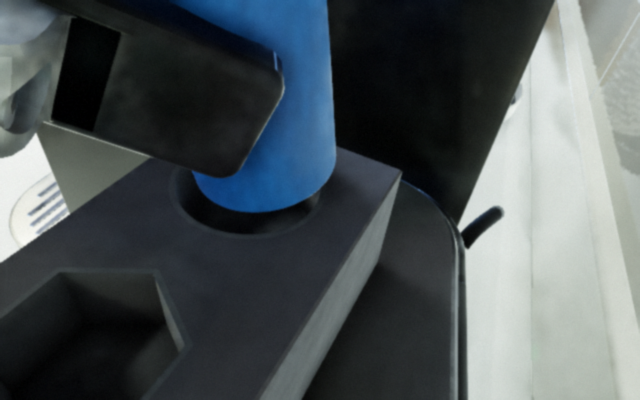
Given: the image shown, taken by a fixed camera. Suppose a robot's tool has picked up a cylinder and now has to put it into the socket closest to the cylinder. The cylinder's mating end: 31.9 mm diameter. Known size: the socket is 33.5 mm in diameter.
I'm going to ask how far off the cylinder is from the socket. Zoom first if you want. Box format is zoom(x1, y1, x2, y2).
zoom(10, 0, 370, 360)
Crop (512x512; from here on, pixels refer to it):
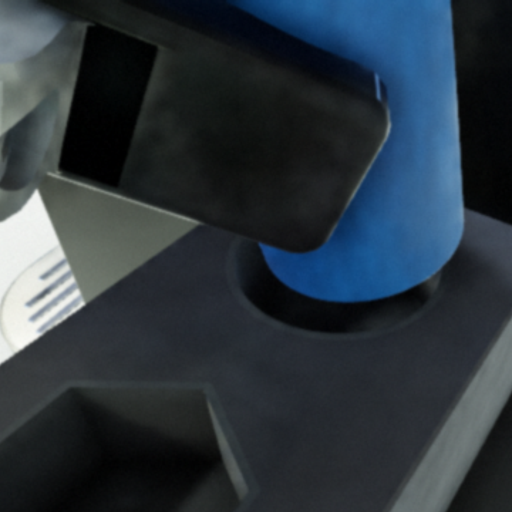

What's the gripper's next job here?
Tilt the cylinder's top 11° right and 3° farther from the camera, pivoting on its leading end. Shift the cylinder 4 mm left and 1 mm farther from the camera. Then slide it straight in.

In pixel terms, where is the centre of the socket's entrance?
[340, 258]

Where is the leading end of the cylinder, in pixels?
[364, 230]

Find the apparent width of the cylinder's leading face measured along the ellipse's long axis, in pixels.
202 px

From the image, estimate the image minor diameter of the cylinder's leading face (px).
131 px

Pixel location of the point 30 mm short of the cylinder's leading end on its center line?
[319, 45]

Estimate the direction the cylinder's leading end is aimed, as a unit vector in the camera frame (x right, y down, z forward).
[0.09, 0.69, 0.72]

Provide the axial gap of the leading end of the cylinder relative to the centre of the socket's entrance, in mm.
6 mm

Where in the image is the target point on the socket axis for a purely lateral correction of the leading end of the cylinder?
[339, 227]

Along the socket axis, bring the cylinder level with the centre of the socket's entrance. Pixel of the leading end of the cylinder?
[363, 261]

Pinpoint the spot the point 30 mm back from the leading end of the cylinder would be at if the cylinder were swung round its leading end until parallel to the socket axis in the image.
[365, 38]
